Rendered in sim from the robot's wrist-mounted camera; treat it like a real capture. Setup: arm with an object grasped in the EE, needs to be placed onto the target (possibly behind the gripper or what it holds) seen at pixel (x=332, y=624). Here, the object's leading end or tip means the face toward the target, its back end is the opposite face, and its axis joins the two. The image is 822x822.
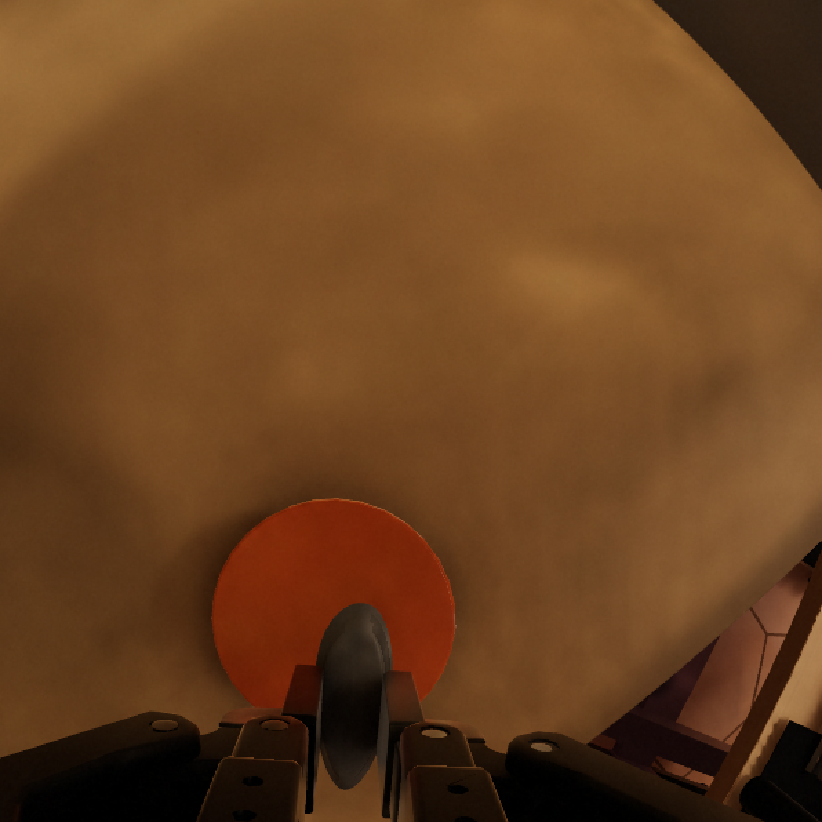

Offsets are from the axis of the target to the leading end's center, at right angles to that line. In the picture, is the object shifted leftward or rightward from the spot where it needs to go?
It's shifted rightward.
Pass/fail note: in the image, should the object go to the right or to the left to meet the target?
To the left
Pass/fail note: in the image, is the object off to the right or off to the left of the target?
Off to the right
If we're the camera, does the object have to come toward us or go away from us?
toward us
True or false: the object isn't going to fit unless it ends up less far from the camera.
True
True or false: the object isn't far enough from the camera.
False
